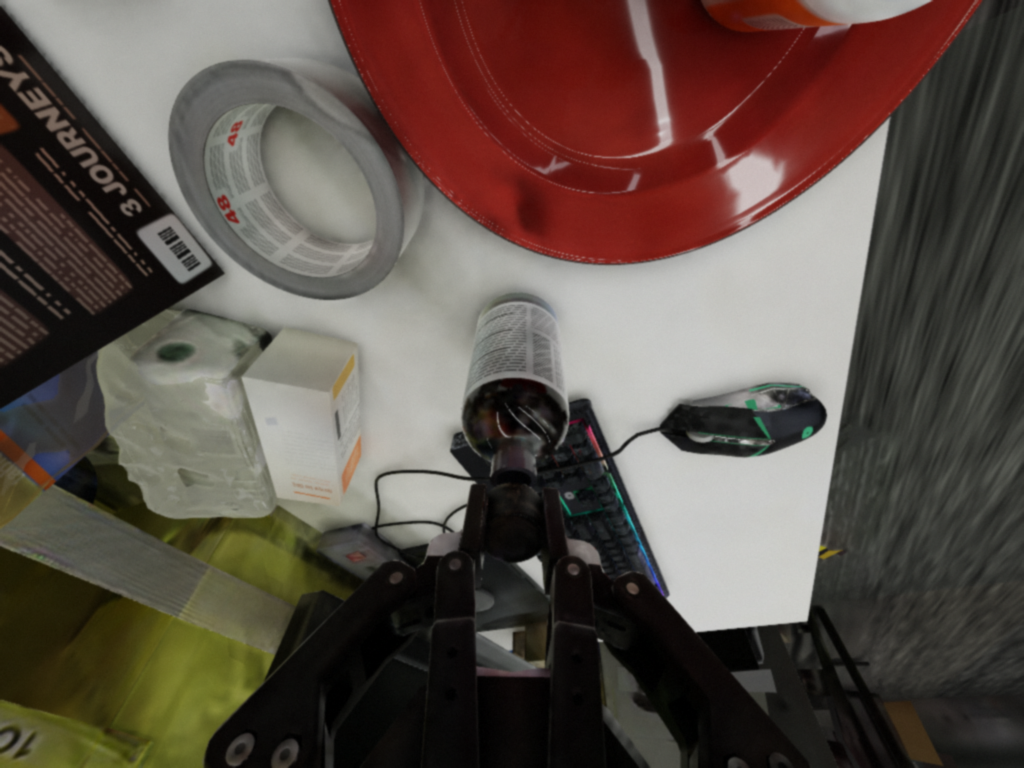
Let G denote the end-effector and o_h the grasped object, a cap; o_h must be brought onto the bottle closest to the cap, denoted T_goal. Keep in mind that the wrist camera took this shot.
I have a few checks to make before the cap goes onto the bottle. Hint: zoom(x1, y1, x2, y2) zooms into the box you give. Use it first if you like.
zoom(440, 440, 590, 590)
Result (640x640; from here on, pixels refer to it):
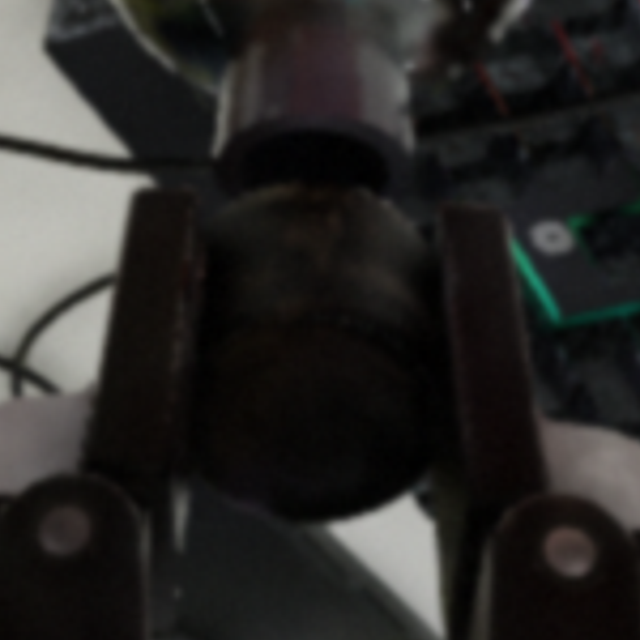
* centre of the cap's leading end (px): (310, 285)
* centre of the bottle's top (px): (313, 173)
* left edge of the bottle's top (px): (212, 170)
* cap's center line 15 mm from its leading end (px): (309, 385)
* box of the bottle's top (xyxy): [213, 113, 415, 229]
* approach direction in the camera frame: [0.03, -0.66, 0.75]
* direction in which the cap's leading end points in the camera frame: [0.01, -0.35, 0.94]
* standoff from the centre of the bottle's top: 11.6 mm
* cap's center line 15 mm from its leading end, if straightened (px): (306, 422)
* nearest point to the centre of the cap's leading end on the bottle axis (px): (311, 267)
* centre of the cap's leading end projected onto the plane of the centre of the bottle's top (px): (312, 191)
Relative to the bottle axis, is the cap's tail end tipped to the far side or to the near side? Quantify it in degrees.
21 degrees to the near side
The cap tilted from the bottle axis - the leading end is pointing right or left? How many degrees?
1 degree left
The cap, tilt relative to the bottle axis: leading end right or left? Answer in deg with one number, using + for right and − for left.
-1
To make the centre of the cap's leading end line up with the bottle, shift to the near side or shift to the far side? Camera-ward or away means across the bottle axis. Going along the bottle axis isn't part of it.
near side
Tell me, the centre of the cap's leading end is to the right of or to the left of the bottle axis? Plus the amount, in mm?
0.0 mm
